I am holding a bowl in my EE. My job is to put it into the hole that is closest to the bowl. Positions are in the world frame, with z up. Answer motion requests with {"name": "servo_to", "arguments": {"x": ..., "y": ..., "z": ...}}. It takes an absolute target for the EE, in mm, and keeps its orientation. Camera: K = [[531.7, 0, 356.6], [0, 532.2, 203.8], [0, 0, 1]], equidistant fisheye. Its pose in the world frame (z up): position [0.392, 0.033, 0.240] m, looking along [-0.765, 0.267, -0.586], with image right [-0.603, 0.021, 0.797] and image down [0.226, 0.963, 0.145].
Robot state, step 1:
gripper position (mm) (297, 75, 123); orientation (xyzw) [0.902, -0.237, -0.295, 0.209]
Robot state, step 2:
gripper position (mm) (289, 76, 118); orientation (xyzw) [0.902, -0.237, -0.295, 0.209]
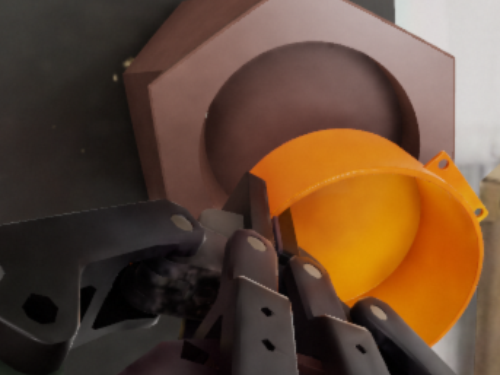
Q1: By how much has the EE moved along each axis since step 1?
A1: (-8, 1, -5)
